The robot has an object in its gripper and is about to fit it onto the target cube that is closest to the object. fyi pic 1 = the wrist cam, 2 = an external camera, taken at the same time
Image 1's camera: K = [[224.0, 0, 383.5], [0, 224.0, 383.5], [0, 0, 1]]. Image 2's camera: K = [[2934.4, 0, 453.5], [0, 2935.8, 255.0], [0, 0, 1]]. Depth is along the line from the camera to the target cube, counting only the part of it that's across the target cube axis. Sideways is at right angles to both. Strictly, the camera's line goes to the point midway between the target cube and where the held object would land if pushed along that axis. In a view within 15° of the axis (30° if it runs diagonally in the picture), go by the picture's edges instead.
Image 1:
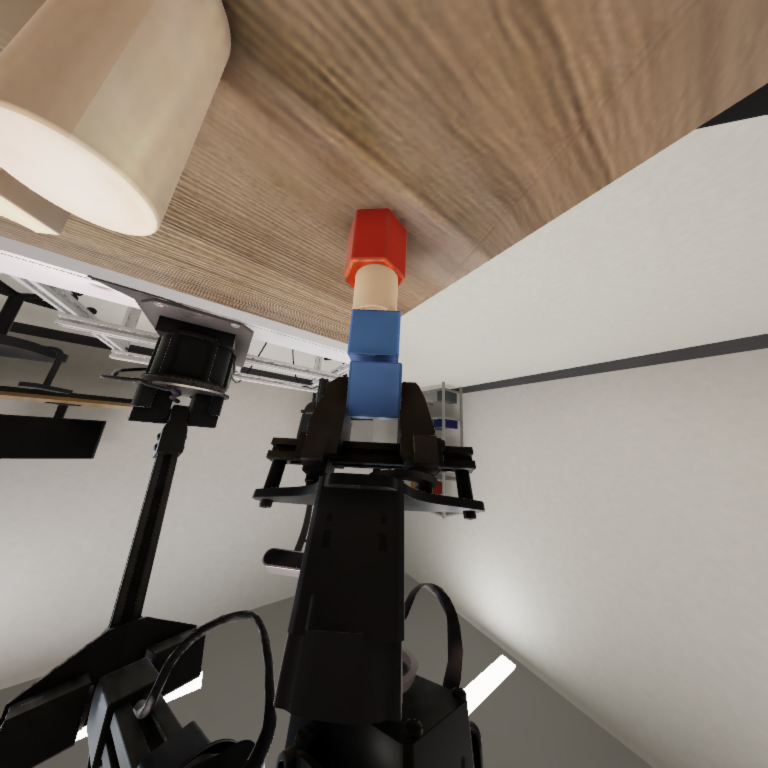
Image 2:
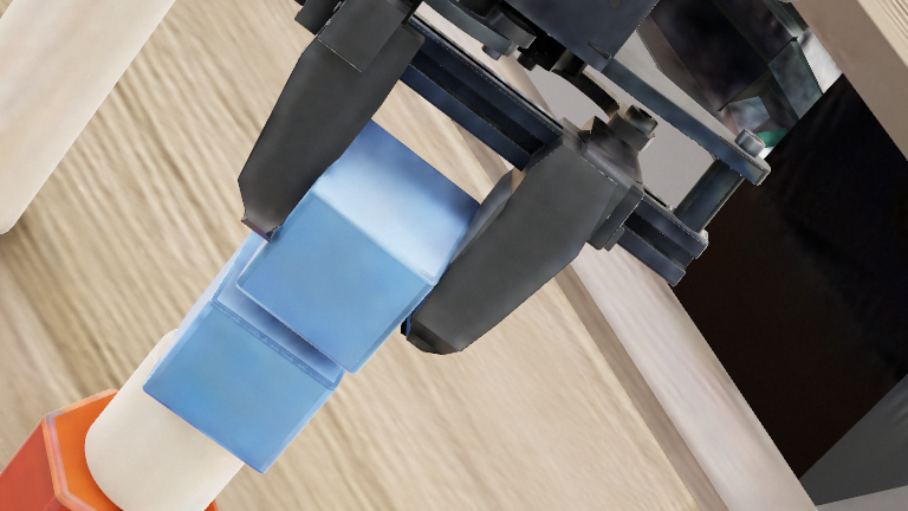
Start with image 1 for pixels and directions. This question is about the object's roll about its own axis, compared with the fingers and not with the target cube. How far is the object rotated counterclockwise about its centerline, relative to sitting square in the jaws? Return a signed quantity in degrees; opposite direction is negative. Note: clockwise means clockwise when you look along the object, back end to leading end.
-1

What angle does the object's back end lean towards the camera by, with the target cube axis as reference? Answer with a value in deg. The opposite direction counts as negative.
-2

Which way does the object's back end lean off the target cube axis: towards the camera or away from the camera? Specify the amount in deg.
2° away

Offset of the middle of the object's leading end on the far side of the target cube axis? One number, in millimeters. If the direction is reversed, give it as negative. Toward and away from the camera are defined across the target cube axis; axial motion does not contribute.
-2.4

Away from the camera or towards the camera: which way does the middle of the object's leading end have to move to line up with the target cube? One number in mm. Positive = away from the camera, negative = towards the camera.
2.4

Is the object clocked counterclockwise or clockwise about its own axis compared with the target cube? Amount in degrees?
2° clockwise

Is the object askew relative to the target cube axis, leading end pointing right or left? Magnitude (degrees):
1° left
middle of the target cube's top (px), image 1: (374, 362)
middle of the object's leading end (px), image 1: (376, 368)
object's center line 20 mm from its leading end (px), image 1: (375, 400)
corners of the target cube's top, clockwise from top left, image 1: (346, 353), (399, 355), (397, 370), (354, 368)
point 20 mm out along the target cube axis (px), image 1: (371, 394)
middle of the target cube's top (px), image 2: (296, 305)
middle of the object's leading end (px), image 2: (318, 291)
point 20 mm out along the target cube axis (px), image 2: (349, 240)
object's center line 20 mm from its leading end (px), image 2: (372, 229)
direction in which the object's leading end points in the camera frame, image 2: [-0.53, 0.60, 0.60]
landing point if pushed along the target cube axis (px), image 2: (308, 305)
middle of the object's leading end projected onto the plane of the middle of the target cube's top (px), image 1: (377, 361)

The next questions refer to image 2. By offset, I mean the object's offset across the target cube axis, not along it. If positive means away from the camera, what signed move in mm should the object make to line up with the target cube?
-2.4 mm

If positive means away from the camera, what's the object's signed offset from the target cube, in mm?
+2.4 mm
